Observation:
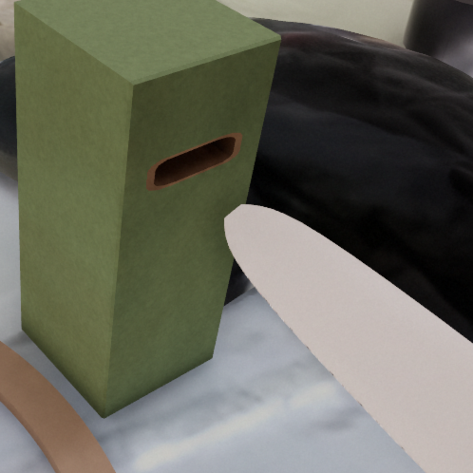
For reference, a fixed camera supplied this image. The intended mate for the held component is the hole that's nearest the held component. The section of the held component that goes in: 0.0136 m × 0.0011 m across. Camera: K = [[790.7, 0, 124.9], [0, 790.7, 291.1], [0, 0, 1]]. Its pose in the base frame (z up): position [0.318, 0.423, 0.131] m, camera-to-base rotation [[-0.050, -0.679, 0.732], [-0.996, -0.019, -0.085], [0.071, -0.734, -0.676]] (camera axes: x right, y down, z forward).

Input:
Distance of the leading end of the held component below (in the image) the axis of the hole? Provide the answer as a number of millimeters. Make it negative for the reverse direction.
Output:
3.1
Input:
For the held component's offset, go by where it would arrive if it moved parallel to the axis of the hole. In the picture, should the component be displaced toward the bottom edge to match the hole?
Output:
No
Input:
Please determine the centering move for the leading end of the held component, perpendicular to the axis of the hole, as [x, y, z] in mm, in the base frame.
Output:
[0.0, 0.1, 4.3]
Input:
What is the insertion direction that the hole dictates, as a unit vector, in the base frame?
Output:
[0.82, 0.57, 0.00]
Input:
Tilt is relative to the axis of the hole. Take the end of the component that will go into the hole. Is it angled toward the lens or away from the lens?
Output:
Toward the lens
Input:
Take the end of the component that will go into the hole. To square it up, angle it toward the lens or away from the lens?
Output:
Away from the lens
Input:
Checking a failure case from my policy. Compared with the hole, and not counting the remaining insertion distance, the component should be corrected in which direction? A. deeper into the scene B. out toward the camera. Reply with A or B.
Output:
B
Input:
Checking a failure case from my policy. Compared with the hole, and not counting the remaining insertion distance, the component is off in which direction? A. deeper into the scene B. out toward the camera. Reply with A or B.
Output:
A
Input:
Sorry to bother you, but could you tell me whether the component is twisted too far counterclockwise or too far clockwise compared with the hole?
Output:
Counterclockwise
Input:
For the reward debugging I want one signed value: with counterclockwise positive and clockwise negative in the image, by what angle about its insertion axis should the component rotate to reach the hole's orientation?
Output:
-25°
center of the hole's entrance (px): (195, 161)
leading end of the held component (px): (233, 212)
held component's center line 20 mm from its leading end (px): (321, 290)
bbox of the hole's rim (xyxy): [153, 137, 235, 185]
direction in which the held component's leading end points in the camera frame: [-0.61, -0.64, 0.47]
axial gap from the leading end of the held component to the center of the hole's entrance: 10.1 mm
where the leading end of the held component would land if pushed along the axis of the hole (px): (192, 182)
